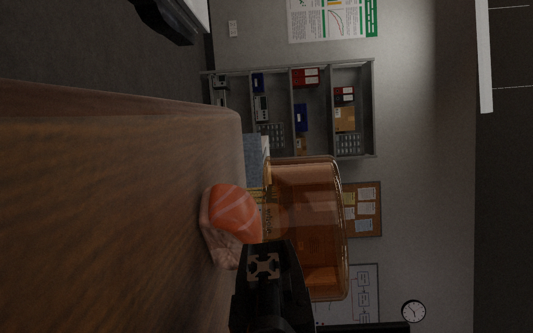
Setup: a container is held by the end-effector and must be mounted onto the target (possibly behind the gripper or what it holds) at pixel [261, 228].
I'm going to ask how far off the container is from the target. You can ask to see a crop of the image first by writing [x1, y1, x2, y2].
[190, 73, 450, 333]
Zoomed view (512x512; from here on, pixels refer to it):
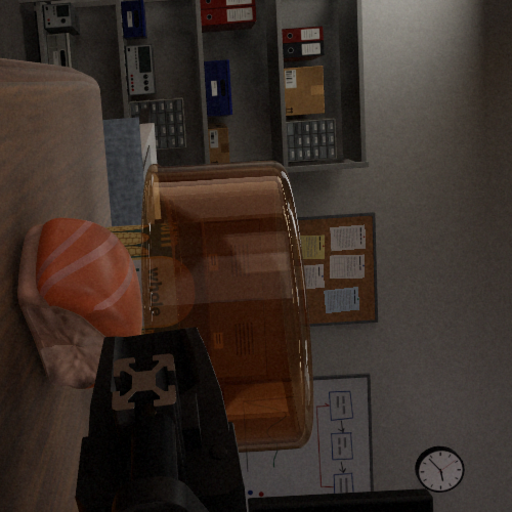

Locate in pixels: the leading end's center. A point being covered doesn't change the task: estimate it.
[163, 306]

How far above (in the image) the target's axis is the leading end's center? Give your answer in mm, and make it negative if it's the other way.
-0.4

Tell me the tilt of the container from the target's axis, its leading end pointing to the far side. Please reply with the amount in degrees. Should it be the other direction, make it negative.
5

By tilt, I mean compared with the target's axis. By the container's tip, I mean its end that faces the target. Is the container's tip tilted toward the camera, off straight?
No.

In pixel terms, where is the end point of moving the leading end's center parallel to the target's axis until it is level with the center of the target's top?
[140, 307]

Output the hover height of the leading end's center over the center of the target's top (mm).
6.7

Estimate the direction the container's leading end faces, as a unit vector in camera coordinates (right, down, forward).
[-0.99, 0.08, 0.12]

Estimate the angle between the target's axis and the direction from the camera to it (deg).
86

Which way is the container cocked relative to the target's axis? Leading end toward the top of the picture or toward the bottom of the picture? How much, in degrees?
0°

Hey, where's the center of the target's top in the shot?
[141, 306]

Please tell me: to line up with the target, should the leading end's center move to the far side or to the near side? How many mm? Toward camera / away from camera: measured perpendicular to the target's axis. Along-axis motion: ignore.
Hard to tell from this view: somewhere between 1.0 mm to the near side and 20.0 mm to the far side. I'd look again from closer, or from another side.
